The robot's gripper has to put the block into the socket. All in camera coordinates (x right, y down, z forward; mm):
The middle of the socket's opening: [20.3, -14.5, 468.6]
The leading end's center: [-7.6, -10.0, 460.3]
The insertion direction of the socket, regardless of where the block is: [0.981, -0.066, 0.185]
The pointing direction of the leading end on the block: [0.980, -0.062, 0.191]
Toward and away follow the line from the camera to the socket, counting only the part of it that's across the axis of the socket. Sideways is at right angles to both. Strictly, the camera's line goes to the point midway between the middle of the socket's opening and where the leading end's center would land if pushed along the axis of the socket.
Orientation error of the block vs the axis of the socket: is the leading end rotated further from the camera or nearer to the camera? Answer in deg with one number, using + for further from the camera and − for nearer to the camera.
0
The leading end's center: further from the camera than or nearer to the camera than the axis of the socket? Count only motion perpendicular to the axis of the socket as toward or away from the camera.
nearer
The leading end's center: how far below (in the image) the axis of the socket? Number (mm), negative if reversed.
3
